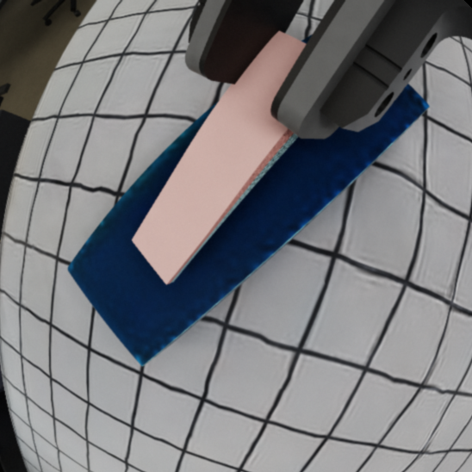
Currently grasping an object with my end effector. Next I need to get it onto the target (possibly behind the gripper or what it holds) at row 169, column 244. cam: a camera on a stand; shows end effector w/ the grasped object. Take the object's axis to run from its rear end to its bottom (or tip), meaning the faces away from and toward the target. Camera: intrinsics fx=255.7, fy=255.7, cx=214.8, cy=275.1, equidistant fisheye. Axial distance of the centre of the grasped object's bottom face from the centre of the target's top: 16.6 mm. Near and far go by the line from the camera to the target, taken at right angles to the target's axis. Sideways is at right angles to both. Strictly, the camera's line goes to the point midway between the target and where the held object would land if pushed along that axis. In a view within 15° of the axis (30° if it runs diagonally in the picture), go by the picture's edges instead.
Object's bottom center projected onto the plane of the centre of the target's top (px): (237, 178)
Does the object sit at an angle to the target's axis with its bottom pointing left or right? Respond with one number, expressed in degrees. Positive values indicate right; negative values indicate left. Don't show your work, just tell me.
15
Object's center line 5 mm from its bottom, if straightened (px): (225, 157)
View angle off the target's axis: 18 deg
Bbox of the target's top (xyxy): [65, 21, 432, 369]
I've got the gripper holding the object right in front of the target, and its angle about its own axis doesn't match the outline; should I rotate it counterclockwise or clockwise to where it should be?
Rotate it 3° clockwise.
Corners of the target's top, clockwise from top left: (65, 269), (331, 21), (432, 106), (140, 369)
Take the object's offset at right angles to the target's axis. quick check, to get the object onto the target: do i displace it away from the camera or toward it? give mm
away from the camera, 2.0 mm
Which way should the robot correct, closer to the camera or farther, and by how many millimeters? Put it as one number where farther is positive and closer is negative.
+2.0 mm
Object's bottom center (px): (229, 163)
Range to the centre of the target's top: 8.6 cm
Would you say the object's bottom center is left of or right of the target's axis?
Left
